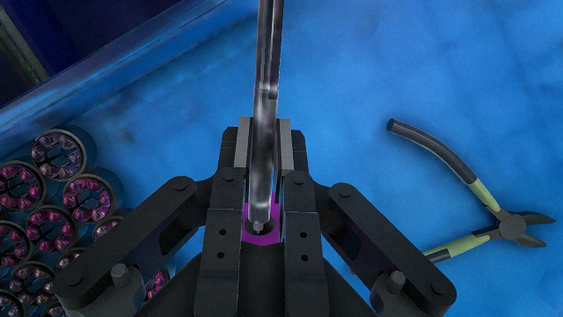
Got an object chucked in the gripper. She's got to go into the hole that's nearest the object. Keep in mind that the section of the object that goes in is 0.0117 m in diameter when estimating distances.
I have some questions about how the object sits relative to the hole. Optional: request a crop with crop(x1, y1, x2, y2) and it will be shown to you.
crop(190, 170, 310, 290)
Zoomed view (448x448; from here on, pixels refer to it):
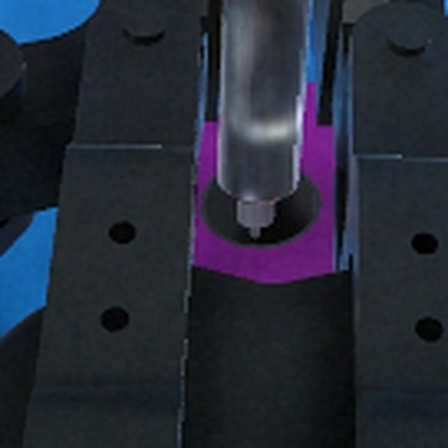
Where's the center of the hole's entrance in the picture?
(260, 203)
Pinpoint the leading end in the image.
(254, 236)
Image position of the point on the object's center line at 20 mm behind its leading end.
(261, 120)
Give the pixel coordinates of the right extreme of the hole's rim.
(316, 201)
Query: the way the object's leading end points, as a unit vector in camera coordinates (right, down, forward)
[-0.07, 0.90, 0.42]
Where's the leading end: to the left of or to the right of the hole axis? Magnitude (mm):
1.1 mm left
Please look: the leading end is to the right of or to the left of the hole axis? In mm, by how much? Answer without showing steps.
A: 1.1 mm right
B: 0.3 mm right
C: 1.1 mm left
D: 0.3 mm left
C
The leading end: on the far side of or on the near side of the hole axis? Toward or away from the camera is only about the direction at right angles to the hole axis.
Near side
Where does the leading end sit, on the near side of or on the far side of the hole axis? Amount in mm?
8.4 mm to the near side
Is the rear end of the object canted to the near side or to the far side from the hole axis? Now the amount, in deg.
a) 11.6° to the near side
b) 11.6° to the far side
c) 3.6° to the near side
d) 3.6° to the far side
b
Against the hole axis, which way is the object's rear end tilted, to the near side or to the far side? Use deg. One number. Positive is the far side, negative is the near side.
11.6
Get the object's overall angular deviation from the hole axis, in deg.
12.2
